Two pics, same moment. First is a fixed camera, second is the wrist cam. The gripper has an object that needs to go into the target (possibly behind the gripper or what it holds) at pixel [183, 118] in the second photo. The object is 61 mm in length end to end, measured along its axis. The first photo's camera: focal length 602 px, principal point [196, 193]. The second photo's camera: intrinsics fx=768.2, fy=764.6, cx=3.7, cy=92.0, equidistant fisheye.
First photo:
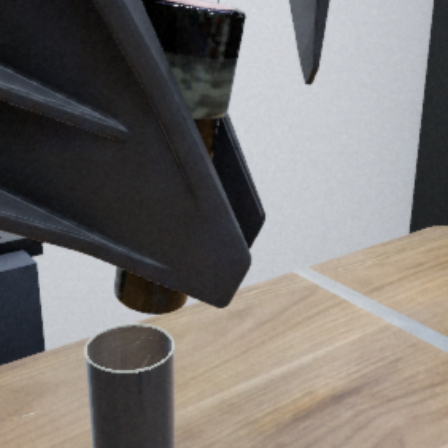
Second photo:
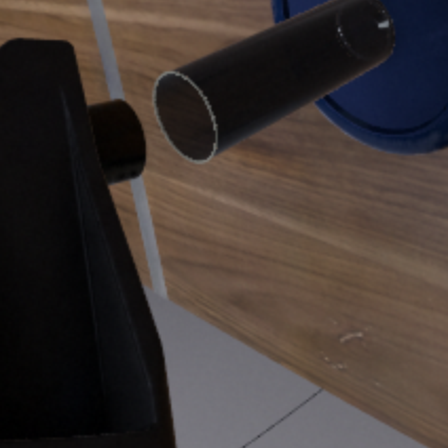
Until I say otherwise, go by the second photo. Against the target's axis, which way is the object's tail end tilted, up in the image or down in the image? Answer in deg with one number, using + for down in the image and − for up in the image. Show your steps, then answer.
Leading end at [126, 138]
10 mm back along its center line: [80, 149]
If it were straight, that would be at [84, 158]
The difference has a component of 9.8 px up in the image
At about 5.32 px/mm, that's 9.8 / 5.32 = 1.8 mm
Its tail end leans asin(1.8 / 10) = 10° that way, so its leading end points down in the image
=> -10
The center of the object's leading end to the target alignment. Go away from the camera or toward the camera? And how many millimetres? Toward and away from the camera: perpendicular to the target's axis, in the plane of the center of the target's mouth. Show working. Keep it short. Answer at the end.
The second photo: leading end at [126, 138], target at [183, 118]
The first photo: leading end at [150, 294], target at [129, 345]
Let g be the gap along the axis, d the offset away from the second photo's camera, and s the offset downward in the second photo
s ≈ -1.1 mm
In the second photo it looks 11.5 mm out along the axis: 0.85 g + 0.53 d = 11.5
In the first photo it looks 5.0 mm across the axis (right is positive): 0.63 d - 0.78 s = 5.0
Solving: g = 9.4 mm, d = 6.6 mm
=> Toward, 6.6 mm
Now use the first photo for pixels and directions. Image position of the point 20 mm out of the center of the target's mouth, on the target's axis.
[125, 258]
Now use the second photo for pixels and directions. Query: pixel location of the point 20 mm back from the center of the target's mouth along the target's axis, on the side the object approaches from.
[97, 159]
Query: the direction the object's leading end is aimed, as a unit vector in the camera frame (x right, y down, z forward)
[0.93, -0.18, 0.31]
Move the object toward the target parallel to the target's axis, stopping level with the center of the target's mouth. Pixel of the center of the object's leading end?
[165, 120]
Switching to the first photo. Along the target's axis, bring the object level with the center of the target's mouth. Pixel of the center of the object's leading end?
[152, 333]
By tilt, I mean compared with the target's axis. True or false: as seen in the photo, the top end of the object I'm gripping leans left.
False
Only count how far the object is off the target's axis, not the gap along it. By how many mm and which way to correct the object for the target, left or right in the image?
4.9 mm left
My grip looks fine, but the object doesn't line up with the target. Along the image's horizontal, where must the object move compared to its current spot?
To the left of it.
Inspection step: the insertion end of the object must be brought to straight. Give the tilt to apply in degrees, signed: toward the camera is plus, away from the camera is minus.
6°
